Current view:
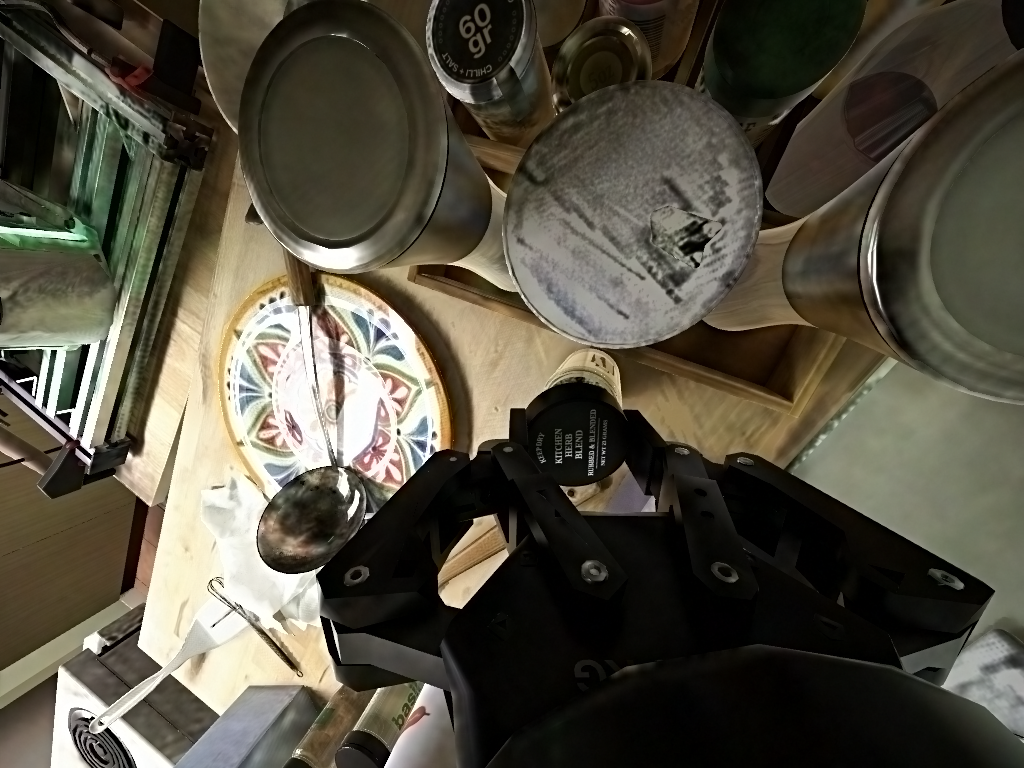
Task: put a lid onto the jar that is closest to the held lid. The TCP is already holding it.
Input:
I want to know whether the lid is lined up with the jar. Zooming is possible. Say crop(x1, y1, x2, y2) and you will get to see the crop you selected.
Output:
crop(470, 340, 650, 520)
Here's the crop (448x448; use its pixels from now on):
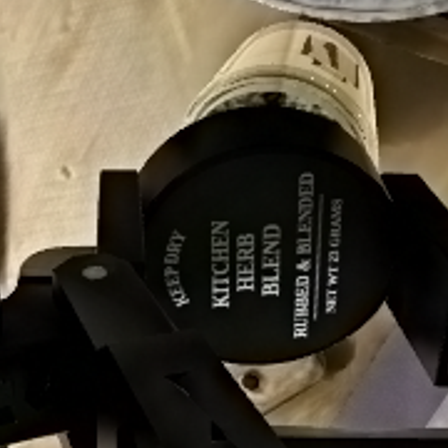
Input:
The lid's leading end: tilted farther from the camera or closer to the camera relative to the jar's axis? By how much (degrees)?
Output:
Closer, 10.7°
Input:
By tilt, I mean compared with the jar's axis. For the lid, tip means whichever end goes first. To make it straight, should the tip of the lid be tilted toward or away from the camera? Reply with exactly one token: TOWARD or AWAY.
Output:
AWAY
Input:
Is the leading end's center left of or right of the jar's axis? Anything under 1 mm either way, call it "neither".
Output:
neither
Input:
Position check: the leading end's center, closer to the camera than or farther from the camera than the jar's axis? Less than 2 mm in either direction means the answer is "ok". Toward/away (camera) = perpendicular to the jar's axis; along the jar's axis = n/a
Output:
ok
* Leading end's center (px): (253, 218)
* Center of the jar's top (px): (267, 180)
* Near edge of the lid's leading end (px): (298, 107)
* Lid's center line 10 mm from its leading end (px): (262, 250)
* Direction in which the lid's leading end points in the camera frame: [0.00, -0.46, 0.89]
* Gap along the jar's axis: 25.8 mm
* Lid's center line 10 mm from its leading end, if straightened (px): (247, 236)
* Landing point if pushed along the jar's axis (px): (266, 179)
